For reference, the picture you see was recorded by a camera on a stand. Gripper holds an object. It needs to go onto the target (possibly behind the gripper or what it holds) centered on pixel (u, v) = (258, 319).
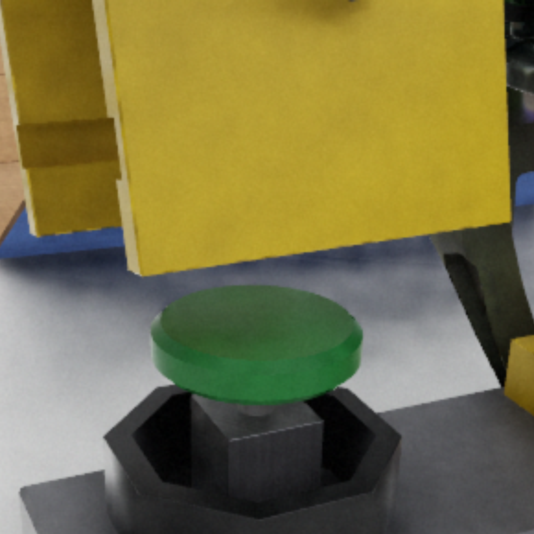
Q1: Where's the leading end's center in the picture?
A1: [248, 229]
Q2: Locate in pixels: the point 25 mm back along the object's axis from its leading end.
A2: [230, 47]
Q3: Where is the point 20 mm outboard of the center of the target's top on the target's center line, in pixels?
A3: [261, 190]
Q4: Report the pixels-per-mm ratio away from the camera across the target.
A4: 2.6
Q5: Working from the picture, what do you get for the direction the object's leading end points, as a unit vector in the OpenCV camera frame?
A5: [0.07, 0.96, 0.26]
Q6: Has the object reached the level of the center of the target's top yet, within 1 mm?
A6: No
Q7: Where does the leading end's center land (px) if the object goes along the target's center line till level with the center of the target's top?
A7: [247, 320]
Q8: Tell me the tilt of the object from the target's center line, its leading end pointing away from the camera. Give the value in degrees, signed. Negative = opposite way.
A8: -11
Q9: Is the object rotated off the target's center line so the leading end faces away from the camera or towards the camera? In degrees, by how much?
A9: Towards, 11°
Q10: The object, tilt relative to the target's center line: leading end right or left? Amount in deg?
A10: Right, 7°
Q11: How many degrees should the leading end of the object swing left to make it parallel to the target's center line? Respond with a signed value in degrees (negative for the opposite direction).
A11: 7
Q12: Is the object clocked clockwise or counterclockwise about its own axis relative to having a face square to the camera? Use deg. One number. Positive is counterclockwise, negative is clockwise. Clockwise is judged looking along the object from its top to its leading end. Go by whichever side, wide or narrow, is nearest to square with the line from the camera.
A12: 22
